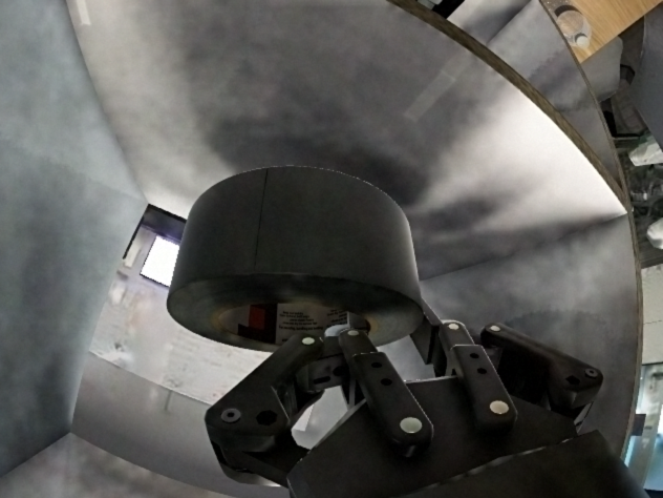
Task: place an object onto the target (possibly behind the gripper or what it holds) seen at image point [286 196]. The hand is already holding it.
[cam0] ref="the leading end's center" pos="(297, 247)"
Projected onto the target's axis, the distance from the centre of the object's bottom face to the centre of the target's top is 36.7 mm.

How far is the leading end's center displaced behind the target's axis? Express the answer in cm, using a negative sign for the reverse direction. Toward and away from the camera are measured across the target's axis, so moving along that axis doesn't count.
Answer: -1.8

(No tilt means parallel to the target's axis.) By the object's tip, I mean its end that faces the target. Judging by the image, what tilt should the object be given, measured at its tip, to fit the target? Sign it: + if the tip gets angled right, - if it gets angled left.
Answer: 13°

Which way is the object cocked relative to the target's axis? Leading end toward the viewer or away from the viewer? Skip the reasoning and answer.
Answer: Away
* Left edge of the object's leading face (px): (186, 229)
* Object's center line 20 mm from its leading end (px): (295, 278)
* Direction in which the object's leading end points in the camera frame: [0.00, -0.86, 0.51]
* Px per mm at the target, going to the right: 1.5
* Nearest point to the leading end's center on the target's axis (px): (266, 245)
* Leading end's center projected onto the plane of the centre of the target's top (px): (316, 194)
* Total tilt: 20°
